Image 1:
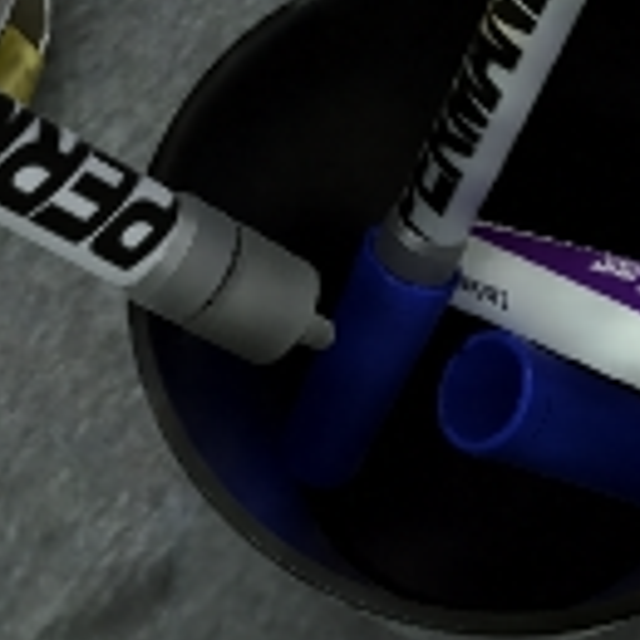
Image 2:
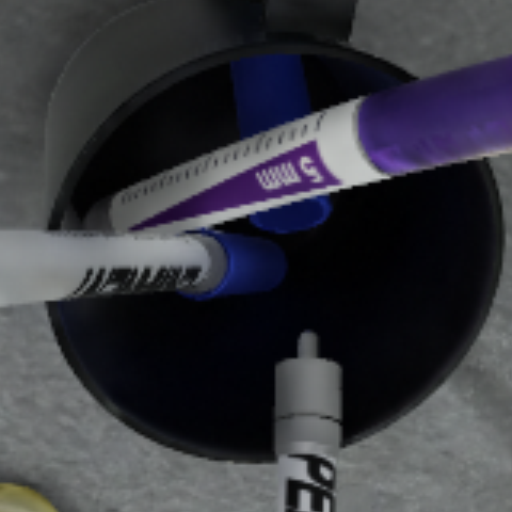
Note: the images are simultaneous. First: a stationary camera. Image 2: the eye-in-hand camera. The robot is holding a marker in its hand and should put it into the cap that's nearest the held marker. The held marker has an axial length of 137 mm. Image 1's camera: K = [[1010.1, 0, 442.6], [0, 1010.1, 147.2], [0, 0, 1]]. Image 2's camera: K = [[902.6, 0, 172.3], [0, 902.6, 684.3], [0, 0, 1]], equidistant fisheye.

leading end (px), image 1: (330, 340)
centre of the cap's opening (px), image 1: (482, 389)
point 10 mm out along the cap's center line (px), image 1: (431, 369)
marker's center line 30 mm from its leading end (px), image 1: (120, 223)
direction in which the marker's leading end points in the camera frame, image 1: [0.68, 0.51, 0.53]
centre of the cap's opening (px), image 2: (290, 214)
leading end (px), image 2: (308, 331)
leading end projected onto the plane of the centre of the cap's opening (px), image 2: (292, 217)
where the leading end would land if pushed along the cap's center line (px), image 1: (473, 395)
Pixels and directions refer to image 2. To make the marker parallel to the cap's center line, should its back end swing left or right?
right
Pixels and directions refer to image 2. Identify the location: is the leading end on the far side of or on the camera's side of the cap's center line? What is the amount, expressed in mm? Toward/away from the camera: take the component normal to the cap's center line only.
far side, 2 mm
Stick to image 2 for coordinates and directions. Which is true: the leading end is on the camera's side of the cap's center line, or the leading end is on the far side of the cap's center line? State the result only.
far side
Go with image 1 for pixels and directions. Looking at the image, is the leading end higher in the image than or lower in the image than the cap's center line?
lower
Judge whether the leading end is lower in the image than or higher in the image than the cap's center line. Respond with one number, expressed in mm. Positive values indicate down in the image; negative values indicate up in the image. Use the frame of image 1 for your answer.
1
